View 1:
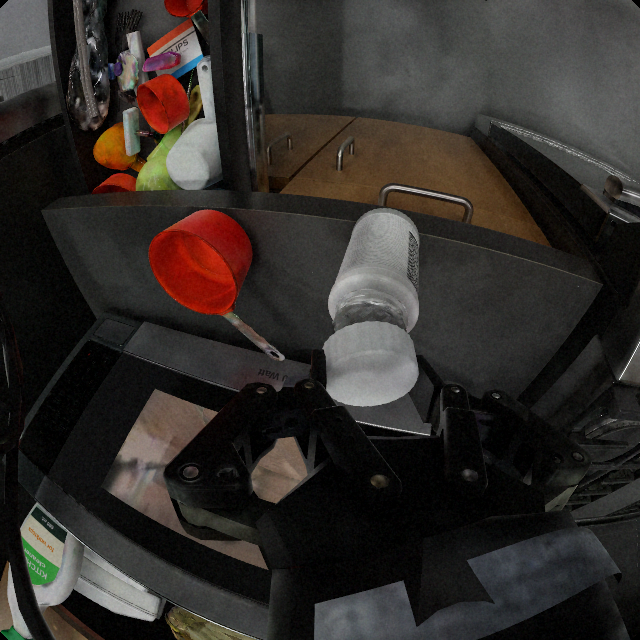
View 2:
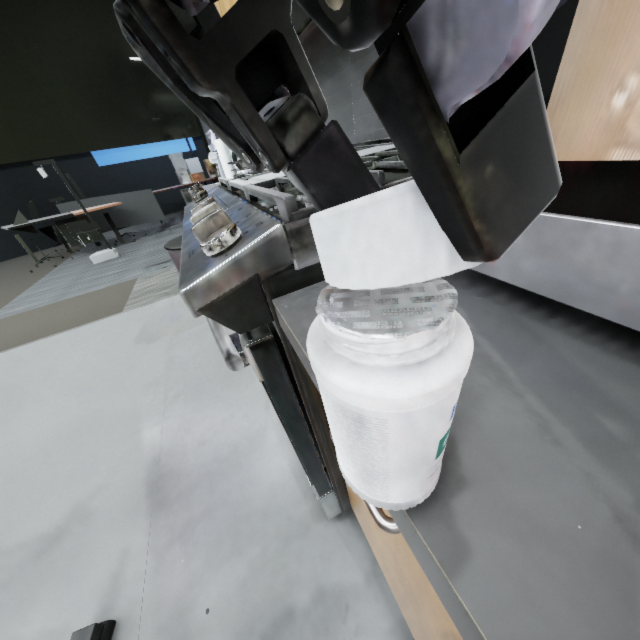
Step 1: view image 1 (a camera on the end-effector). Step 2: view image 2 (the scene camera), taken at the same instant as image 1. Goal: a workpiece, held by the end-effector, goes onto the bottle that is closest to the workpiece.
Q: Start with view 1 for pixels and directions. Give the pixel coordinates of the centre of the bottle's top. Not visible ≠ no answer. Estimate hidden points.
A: [368, 329]

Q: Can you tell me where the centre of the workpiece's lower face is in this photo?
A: [367, 354]

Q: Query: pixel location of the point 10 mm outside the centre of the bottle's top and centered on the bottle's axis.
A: [366, 343]

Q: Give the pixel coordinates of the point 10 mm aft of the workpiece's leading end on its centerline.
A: [369, 368]

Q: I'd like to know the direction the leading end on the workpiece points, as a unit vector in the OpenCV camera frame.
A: [0.01, -0.70, 0.72]

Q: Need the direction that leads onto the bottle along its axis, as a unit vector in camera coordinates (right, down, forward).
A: [0.25, -0.70, 0.67]

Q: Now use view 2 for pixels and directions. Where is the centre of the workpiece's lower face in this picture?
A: [407, 255]

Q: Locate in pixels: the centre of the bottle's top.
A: [381, 293]

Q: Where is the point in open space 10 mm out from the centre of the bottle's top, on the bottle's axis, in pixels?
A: [380, 262]

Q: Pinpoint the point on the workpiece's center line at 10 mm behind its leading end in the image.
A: [401, 221]

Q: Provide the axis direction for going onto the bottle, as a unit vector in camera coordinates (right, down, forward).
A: [0.16, 0.80, 0.58]

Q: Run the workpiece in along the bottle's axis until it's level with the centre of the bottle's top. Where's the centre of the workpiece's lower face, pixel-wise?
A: [406, 279]

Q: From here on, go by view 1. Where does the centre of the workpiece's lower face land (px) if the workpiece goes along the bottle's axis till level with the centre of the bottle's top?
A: [369, 343]

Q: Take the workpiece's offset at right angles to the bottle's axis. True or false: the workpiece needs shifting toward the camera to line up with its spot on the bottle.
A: True

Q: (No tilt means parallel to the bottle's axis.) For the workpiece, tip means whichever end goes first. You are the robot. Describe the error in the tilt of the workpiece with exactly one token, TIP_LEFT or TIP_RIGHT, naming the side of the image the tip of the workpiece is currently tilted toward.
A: TIP_LEFT

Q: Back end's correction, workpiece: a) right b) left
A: b

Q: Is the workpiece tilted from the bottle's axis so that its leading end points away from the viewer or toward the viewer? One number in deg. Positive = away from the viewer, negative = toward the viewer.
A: 2
